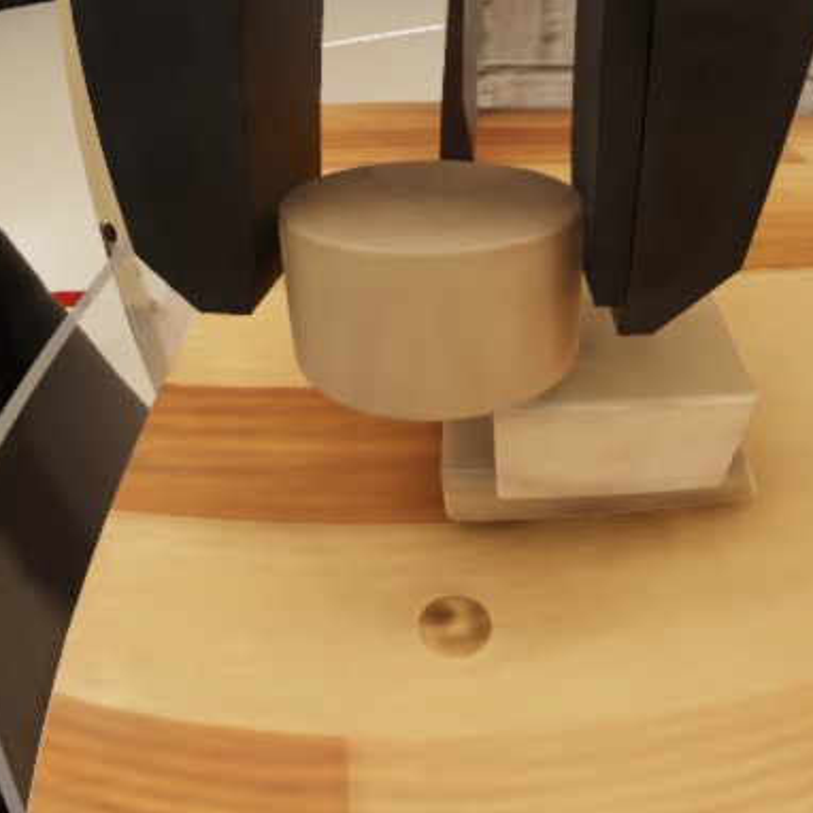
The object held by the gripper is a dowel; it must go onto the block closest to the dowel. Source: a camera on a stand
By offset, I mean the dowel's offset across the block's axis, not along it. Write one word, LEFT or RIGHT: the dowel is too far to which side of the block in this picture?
LEFT

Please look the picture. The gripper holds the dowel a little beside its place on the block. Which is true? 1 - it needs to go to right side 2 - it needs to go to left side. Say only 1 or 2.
1

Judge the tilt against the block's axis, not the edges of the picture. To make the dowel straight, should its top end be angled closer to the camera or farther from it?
It should be angled closer to the camera.

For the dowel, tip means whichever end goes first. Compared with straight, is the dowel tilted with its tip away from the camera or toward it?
It's tilted with its tip toward the camera.

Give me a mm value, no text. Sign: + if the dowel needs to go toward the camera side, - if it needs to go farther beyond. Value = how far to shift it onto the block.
-16

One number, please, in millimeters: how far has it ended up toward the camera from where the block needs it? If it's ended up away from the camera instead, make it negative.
+16 mm

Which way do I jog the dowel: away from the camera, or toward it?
away
